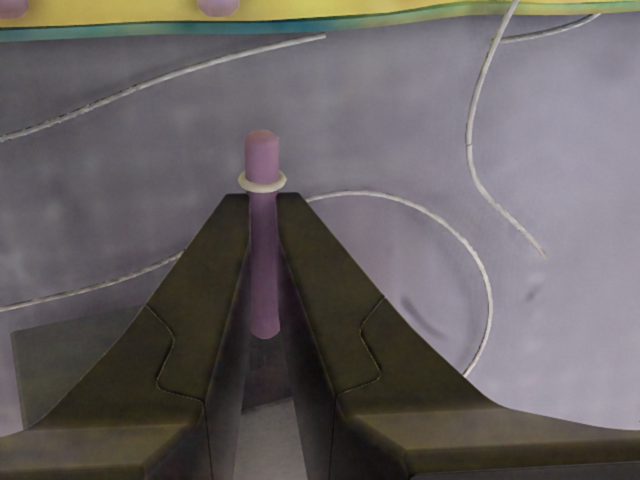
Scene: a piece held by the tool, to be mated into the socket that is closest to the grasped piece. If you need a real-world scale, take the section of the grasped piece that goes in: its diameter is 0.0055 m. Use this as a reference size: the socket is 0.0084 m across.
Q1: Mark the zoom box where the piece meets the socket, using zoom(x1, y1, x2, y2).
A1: zoom(100, 140, 380, 420)
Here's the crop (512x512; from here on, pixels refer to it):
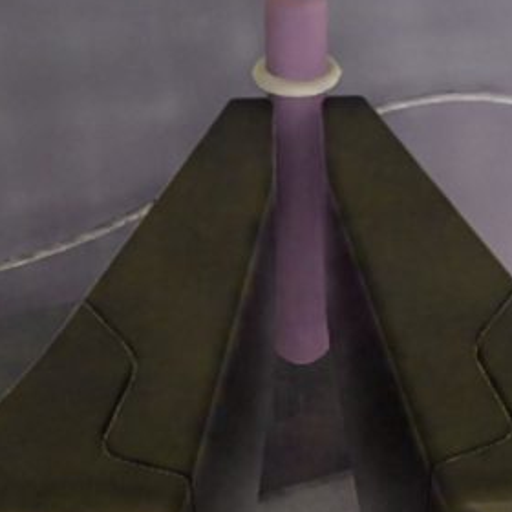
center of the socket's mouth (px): (263, 401)
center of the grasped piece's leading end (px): (302, 351)
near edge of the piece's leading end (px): (303, 368)
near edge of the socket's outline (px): (263, 425)
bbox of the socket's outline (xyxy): [222, 379, 304, 425]
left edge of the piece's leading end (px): (274, 352)
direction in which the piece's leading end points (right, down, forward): [-0.02, 0.86, 0.51]
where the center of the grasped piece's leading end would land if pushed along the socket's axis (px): (303, 387)
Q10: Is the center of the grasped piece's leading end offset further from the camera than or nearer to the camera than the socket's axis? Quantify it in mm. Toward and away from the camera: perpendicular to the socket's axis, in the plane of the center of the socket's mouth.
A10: 2.2 mm further
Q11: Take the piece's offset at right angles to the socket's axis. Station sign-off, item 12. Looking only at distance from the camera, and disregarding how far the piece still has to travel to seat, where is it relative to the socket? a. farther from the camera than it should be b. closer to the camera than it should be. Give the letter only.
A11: a
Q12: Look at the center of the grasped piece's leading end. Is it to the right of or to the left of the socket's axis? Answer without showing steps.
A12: right
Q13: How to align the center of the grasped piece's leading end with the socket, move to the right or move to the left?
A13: left
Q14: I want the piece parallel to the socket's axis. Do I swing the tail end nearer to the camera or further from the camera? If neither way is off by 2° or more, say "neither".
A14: further
